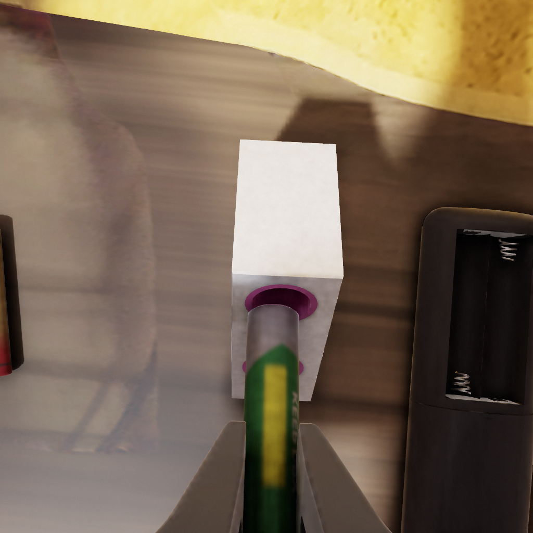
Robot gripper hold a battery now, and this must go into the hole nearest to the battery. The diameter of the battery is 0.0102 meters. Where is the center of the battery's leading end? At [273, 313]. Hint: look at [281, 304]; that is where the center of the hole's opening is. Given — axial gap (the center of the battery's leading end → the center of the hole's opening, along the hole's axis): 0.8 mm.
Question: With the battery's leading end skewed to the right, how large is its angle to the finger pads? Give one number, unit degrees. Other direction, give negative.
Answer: +0.1
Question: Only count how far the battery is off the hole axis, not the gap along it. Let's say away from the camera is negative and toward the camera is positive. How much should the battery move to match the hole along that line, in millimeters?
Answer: +2.3 mm
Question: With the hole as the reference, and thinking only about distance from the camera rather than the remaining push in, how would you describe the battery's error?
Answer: Further from the camera than the target
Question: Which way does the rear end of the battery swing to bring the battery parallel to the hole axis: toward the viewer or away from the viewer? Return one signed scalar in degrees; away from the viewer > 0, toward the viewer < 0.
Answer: -5.2
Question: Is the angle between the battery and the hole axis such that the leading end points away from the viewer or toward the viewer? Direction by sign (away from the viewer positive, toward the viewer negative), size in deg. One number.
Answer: -5.2
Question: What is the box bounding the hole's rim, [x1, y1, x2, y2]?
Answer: [251, 288, 311, 319]
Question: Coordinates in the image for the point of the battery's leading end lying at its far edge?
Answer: [273, 324]
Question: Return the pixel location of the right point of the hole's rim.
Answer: [311, 304]
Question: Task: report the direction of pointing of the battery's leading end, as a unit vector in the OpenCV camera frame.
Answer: [0.02, -0.87, 0.50]
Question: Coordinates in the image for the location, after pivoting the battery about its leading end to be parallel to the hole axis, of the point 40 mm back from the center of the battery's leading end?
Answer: [269, 522]
